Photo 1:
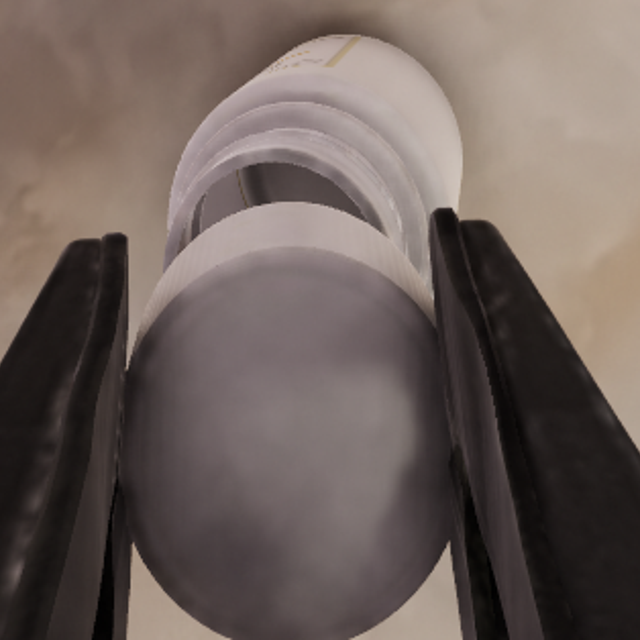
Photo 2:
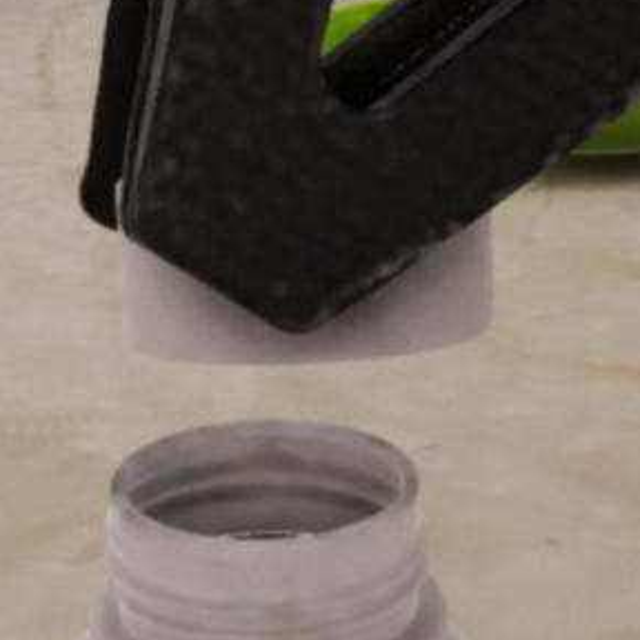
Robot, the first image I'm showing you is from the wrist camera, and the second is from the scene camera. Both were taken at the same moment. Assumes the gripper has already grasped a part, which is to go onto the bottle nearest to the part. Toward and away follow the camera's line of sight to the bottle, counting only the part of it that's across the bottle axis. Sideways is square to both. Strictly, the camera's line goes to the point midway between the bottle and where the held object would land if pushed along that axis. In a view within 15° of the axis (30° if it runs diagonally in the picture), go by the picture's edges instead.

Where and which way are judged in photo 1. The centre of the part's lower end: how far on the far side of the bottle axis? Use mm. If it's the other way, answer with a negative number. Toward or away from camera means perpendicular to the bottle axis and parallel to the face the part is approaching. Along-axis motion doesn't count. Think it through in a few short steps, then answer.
Photo 1: leading end at (290, 372), bottle at (276, 278)
Photo 2: leading end at (307, 333), bottle at (263, 476)
Let g be the gap along the axis, d the offset away from photo 1's camera, and s the offset to the right in photo 1
s ≈ 5.0 mm
In photo 1 it looks 5.4 mm out along the axis: 0.36 g + 0.93 d - 0.05 s = 5.4
In photo 2 it looks 11.1 mm out along the axis: 0.91 g - 0.14 d + 0.38 s = 11.1
Solving: g = 10.4 mm, d = 2.0 mm
=> +2.0
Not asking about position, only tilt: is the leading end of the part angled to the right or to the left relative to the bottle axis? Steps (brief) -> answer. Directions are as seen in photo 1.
Leading end at (290, 372)
10 mm back along its center line: (291, 427)
If it were straight, that would be at (268, 425)
The difference has a component of 22.3 px to the right
At about 12.98 px/mm, that's 22.3 / 12.98 = 1.7 mm
Its back end leans asin(1.7 / 10) = 10° that way, so its leading end points to the left
=> left
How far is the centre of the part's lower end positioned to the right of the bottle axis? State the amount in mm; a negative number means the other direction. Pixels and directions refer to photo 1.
+5.0
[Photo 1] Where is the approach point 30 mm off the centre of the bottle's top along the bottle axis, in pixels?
(196, 419)
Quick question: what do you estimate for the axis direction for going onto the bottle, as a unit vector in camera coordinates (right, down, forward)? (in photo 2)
[0.06, 0.89, 0.45]
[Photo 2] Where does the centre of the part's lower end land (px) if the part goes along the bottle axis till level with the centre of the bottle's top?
(309, 454)
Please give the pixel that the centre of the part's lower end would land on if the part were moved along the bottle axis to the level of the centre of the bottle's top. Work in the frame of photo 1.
(310, 327)
